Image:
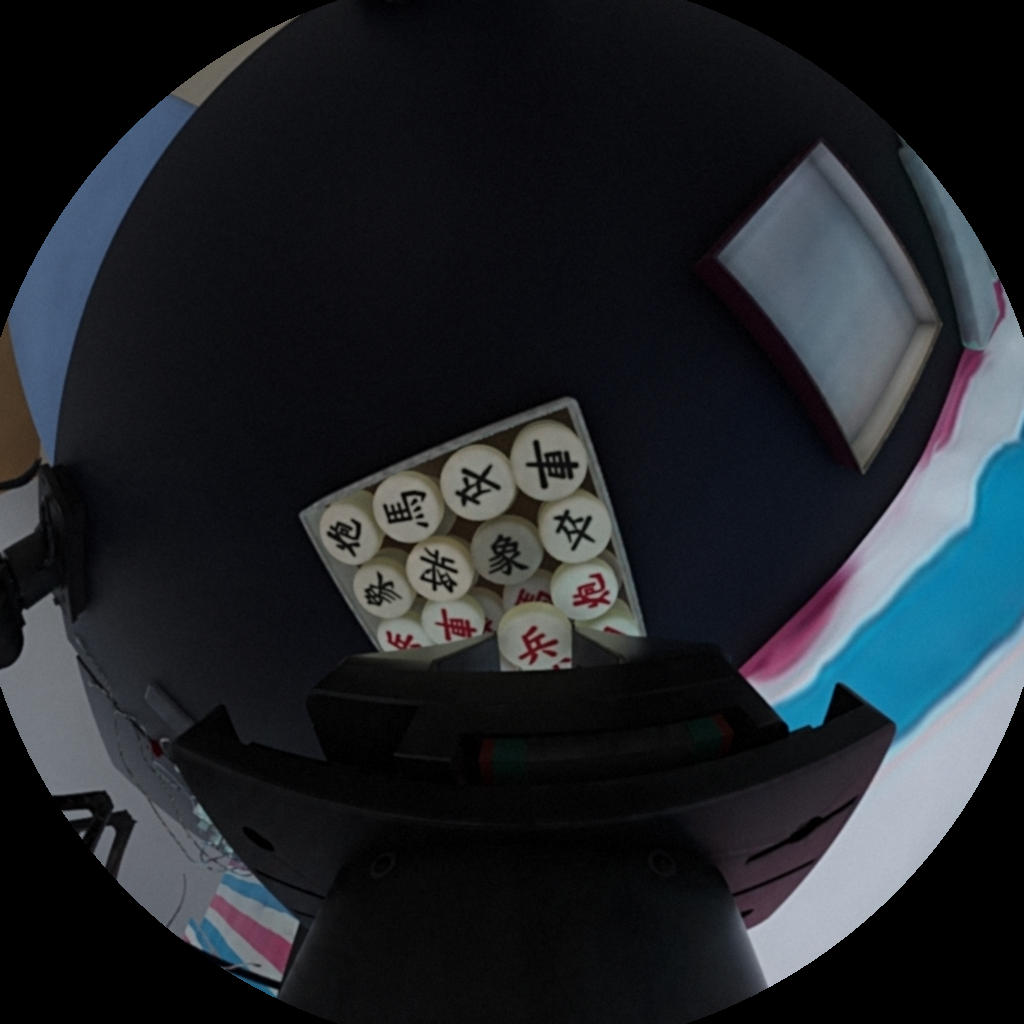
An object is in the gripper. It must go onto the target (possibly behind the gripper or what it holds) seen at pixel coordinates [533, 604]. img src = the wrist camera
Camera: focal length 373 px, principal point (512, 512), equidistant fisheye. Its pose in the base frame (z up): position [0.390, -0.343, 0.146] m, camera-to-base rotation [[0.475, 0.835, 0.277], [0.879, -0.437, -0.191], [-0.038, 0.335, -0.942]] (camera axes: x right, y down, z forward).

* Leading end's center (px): (535, 628)
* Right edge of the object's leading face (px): (570, 627)
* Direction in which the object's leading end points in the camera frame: [0.05, -0.34, 0.94]
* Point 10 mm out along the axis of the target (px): (534, 617)
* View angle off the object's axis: 38°
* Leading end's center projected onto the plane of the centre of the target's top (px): (534, 598)
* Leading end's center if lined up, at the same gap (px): (534, 634)
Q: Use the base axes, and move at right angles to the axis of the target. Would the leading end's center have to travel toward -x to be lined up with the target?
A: No
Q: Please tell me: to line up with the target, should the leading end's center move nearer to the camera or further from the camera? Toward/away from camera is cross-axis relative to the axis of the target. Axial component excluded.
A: Further
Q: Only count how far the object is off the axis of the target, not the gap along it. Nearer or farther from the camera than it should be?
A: nearer
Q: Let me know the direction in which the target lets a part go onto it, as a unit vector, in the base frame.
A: [0.00, 0.00, -1.00]
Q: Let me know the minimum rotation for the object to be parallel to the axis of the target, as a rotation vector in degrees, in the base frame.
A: [-1, 0, 0]
